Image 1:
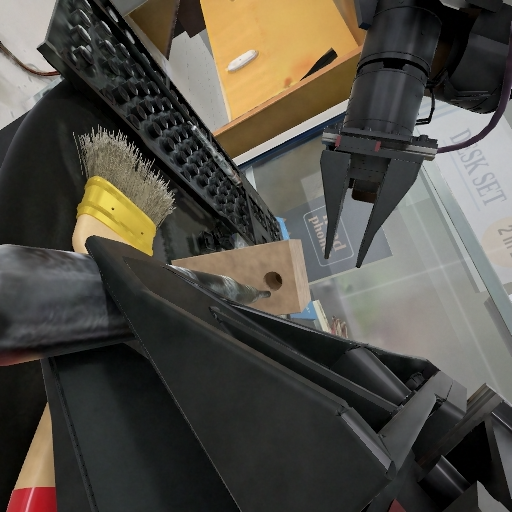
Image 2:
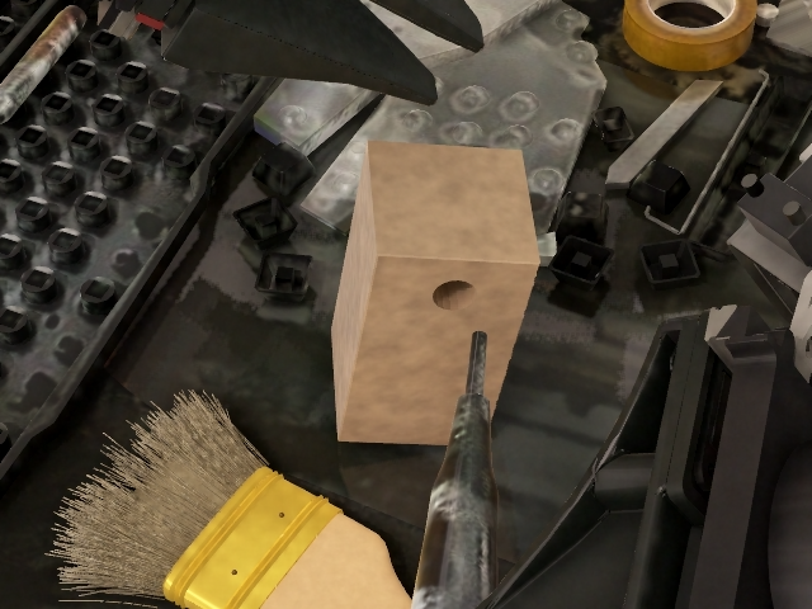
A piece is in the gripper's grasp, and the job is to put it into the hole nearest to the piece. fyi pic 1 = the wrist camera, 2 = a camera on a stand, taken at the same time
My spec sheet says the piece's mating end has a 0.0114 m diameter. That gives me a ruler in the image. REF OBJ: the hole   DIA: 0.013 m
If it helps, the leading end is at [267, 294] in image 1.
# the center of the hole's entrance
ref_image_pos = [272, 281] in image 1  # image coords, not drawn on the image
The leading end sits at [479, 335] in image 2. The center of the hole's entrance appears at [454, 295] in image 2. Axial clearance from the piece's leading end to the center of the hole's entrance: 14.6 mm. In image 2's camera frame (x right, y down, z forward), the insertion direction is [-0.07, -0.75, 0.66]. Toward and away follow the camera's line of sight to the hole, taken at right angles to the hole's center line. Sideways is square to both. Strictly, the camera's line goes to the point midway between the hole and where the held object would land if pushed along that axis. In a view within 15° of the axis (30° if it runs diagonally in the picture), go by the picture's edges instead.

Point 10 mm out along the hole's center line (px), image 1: [268, 283]
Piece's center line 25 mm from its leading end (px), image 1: [249, 294]
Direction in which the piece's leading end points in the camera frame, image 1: [0.41, 0.09, 0.91]
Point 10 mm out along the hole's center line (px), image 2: [458, 321]
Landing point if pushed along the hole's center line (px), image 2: [474, 297]
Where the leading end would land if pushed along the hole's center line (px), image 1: [273, 290]
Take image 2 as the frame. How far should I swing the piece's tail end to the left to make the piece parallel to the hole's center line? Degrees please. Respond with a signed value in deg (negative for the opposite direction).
-10
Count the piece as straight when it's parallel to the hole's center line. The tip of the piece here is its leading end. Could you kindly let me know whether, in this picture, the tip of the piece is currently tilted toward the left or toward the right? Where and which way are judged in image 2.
The tip is tilted toward the right.
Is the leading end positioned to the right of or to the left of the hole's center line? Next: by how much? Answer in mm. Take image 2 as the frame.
5.6 mm right
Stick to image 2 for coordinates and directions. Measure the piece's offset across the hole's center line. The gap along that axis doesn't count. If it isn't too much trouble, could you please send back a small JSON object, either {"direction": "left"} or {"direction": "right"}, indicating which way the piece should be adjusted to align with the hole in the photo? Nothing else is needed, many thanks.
{"direction": "left"}
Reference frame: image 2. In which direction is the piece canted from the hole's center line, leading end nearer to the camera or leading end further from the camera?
Nearer
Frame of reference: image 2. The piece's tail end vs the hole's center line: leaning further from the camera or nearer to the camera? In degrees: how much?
3° further
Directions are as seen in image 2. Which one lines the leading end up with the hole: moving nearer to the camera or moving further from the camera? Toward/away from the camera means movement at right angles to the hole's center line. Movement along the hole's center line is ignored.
Nearer
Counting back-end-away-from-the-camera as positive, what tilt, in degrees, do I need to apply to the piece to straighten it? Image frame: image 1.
-3 degrees
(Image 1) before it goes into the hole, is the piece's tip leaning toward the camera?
yes
